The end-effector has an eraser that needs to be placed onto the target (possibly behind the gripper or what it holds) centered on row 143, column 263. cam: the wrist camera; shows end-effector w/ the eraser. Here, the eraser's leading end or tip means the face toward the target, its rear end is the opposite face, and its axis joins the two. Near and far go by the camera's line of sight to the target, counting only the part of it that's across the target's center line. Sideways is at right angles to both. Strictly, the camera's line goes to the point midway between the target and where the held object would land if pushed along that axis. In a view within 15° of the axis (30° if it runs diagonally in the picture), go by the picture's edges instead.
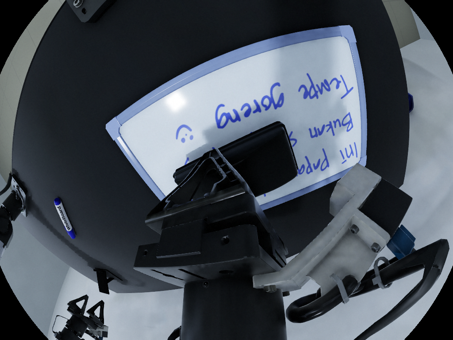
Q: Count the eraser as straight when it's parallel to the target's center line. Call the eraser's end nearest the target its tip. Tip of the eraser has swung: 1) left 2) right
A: 2
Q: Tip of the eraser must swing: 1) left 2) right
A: 1
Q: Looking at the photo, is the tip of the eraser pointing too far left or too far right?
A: It's pointing too far right.
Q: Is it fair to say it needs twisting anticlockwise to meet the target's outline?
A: No
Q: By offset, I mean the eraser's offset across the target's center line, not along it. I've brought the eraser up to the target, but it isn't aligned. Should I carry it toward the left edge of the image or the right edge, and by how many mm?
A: The right edge, 34.1 mm
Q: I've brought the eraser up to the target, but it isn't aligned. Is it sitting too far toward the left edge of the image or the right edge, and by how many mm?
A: The left edge, 34.1 mm
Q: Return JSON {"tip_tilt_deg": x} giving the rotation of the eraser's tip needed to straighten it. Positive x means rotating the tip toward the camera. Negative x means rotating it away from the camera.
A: {"tip_tilt_deg": -6}
